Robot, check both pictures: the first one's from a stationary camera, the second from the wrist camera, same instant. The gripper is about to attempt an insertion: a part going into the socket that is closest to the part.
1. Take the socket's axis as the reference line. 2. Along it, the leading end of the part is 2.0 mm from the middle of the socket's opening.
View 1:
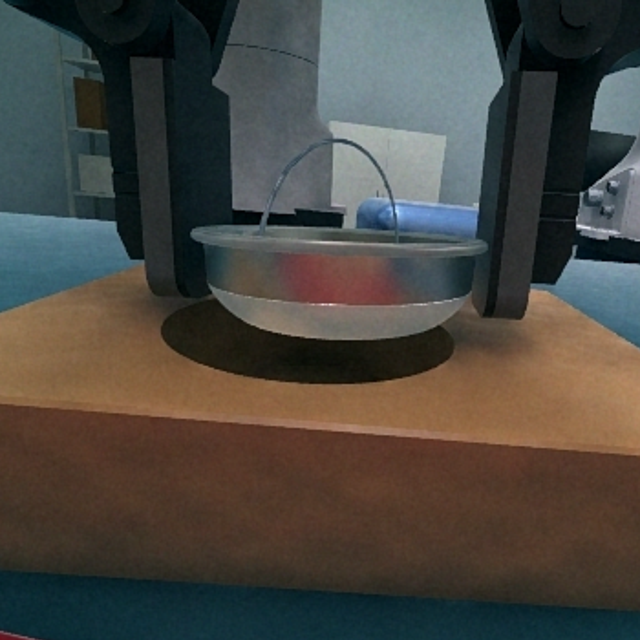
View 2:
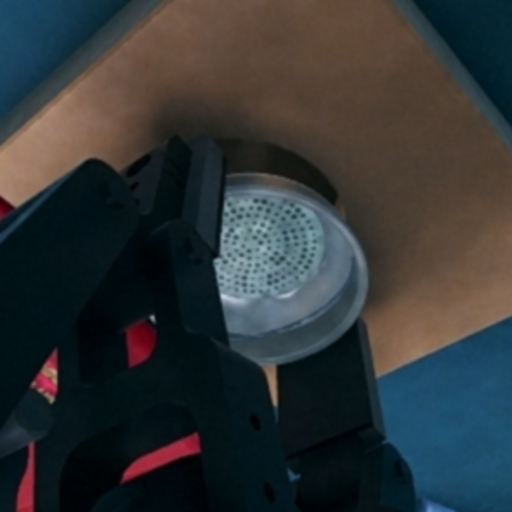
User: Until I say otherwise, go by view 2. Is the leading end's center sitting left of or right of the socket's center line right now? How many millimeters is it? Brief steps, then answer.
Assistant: Leading end at (251, 243), socket at (234, 229)
Gap along the axis ≈ 2.0 mm
Pushed straight in, it lands at (251, 238)
Its miss has a component of 17.9 px right
Scale that way ≈ 4.18 px/mm
Offset = 17.9 / 4.18 = 4.3 mm
Answer: Right, 4.3 mm

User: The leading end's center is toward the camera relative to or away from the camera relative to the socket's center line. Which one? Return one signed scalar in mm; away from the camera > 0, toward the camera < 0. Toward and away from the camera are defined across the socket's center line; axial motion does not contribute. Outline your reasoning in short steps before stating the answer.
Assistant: View 2: leading end at (251, 243), socket at (234, 229)
View 1: leading end at (341, 316), socket at (315, 326)
Let g be the gap along the axis, d the offset away from view 2's camera, and s the offset to the right in view 2
s ≈ 4.3 mm
In view 2 it looks 3.1 mm out along the axis: 0.65 g + 0.76 d - 0.01 s = 3.1
In view 1 it looks 2.2 mm out along the axis: 0.95 g - 0.23 d + 0.19 s = 2.2
Solving: g = 2.0 mm, d = 2.4 mm
Answer: +2.4

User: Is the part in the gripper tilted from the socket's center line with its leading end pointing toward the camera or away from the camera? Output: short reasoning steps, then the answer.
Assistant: Leading end at (251, 243)
30 mm back along its center line: (249, 333)
If it were straight, that would be at (247, 341)
The difference has a component of 7.7 px toward the camera
At about 3.27 px/mm, that's 7.7 / 3.27 = 2.4 mm
Its back end leans asin(2.4 / 30) = 5° that way, so its leading end points away from the camera
Answer: Away
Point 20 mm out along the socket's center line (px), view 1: (321, 216)
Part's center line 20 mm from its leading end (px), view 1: (344, 206)
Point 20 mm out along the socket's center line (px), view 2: (230, 289)
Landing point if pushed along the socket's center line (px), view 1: (340, 326)

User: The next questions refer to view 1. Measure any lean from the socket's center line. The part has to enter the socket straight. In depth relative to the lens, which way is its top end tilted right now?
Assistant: Away from the lens

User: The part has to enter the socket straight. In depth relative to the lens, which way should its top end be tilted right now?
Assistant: Toward the lens

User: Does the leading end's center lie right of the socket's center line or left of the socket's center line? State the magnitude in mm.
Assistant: Right, 4.8 mm
